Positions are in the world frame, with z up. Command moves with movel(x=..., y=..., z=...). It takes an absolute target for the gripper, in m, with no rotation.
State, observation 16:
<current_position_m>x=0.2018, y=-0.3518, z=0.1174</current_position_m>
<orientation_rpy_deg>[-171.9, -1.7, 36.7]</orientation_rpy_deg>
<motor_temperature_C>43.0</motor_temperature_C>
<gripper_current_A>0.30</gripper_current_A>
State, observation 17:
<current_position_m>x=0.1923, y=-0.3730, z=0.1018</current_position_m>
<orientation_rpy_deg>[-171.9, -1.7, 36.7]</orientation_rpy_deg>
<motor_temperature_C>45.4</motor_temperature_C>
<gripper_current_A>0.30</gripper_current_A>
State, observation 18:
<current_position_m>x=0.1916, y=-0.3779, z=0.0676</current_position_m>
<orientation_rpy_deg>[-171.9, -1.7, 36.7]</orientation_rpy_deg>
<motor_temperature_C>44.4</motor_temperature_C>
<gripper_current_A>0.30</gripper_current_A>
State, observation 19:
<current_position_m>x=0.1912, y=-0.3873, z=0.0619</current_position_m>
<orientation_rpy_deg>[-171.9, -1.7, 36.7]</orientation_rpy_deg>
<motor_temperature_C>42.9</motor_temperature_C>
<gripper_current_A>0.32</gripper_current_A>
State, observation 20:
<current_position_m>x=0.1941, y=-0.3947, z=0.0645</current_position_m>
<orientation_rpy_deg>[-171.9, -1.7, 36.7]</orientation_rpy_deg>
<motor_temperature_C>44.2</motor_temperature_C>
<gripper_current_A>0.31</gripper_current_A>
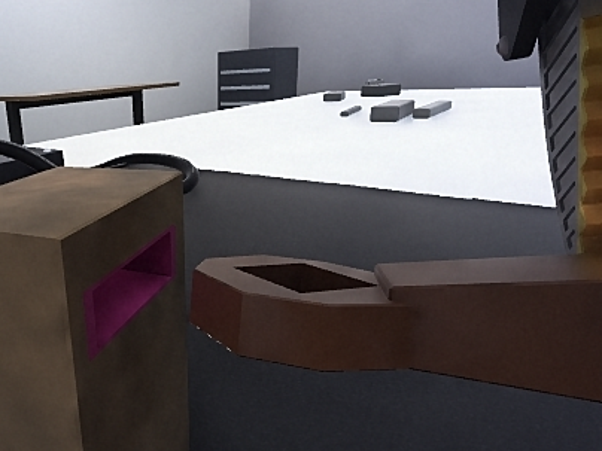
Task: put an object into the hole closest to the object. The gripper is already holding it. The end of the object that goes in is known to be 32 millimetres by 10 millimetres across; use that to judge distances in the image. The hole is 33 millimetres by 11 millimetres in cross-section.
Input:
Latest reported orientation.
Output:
[-171.9, -1.7, 36.7]

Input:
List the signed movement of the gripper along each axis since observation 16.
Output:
x=-0.0077, y=-0.0429, z=-0.0529
